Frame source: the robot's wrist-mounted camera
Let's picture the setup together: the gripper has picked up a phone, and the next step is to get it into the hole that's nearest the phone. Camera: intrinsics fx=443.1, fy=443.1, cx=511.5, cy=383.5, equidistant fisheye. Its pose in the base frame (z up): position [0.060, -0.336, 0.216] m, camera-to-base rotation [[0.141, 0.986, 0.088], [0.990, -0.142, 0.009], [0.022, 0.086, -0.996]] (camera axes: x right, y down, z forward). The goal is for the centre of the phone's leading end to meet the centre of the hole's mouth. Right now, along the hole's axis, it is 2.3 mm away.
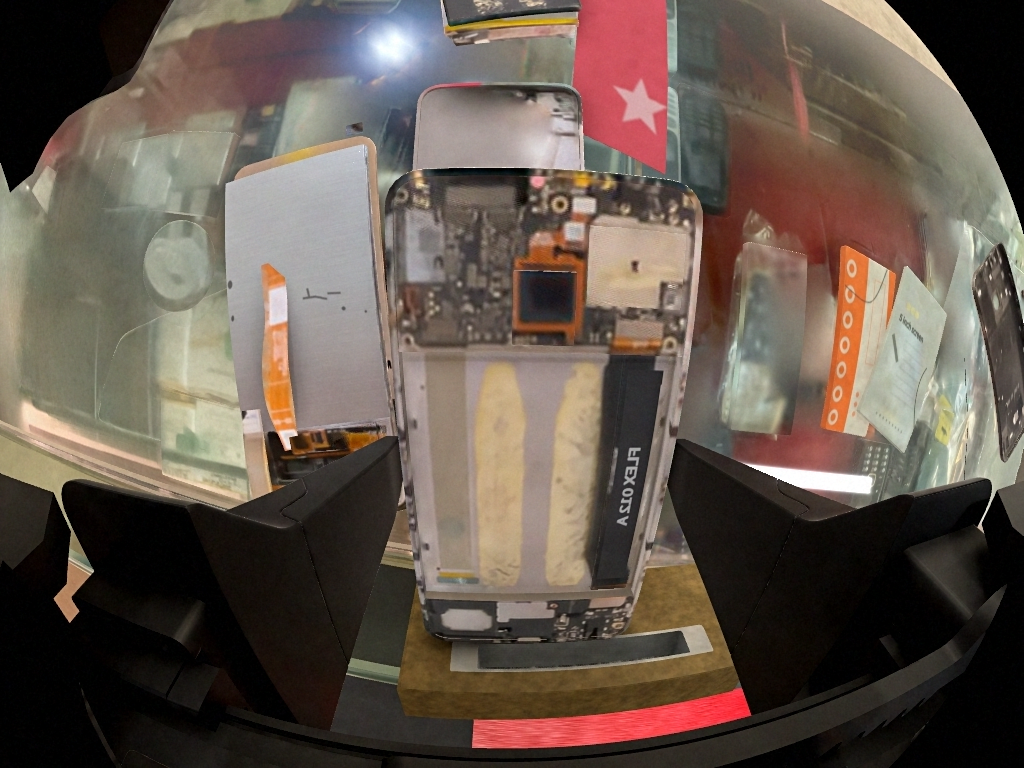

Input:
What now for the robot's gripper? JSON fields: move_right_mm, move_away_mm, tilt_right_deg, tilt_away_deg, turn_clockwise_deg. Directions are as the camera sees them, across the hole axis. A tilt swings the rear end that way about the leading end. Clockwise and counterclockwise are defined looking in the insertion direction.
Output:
{"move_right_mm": 20.9, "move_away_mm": -2.4, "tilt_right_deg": 0, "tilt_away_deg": 0, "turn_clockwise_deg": -1}
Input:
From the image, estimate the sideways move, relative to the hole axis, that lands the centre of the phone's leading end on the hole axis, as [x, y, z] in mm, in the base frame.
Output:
[4.8, 19.5, 6.4]
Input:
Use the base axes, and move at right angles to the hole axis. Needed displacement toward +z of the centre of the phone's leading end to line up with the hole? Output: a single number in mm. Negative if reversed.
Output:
+6.4
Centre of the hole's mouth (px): [586, 652]
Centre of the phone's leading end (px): [526, 636]
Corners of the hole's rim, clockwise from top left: [478, 643], [681, 630], [690, 652], [477, 668]
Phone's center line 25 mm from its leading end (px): [529, 588]
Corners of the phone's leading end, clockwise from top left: [438, 627], [612, 625], [615, 638], [436, 641]
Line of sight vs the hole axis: 36°
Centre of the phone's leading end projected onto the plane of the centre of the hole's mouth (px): [526, 640]
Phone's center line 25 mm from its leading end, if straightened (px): [530, 588]
